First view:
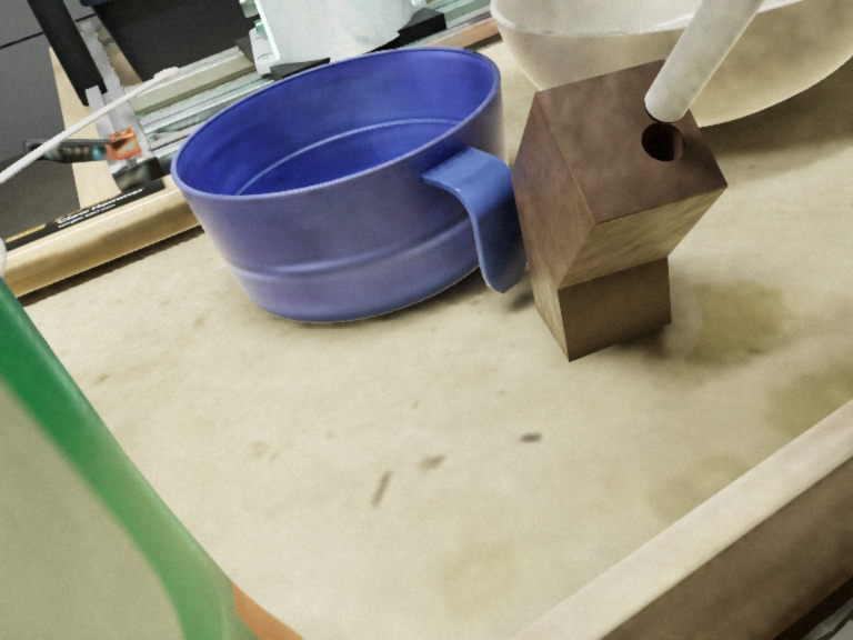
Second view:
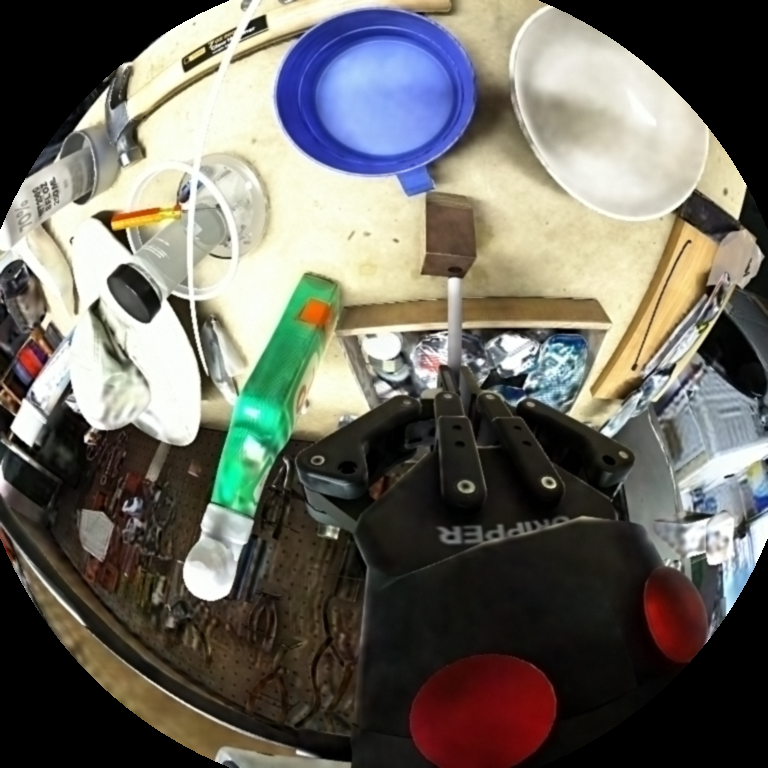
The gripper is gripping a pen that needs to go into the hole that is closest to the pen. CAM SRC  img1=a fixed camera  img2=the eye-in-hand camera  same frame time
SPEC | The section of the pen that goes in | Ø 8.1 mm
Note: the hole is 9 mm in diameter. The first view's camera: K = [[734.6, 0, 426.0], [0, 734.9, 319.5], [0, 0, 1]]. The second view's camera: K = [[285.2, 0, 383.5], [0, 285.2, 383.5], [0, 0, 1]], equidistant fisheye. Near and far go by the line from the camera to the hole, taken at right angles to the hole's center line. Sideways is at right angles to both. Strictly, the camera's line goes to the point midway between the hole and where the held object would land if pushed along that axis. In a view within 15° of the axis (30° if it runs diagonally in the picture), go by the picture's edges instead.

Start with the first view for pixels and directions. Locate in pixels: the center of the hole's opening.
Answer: (663, 141)

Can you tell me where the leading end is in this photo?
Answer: (663, 107)

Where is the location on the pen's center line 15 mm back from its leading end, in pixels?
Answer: (695, 58)

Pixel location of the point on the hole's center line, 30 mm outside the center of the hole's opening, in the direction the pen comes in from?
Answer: (727, 39)

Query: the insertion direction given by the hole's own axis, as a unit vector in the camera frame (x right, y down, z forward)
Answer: [-0.04, 0.32, 0.95]

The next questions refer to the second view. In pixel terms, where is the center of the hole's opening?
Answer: (455, 269)

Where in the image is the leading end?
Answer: (454, 278)

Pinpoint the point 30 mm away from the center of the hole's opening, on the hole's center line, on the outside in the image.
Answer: (455, 315)

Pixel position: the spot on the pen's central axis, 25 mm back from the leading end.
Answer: (454, 318)

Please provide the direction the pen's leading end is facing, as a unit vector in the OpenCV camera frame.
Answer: [0.03, -1.00, -0.02]

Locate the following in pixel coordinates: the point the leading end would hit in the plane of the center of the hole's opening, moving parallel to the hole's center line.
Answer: (454, 267)

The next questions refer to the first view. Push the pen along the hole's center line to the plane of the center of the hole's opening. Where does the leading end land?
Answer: (650, 128)

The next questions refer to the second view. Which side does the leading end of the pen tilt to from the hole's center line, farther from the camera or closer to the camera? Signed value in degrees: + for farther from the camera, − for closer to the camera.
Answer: -2

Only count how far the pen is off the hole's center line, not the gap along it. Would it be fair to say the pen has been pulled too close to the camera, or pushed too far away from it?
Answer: pulled

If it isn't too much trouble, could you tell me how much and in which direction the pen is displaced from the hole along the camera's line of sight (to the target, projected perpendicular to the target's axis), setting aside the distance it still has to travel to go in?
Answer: 4 mm toward the camera

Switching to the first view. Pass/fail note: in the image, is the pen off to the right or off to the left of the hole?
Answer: Off to the left
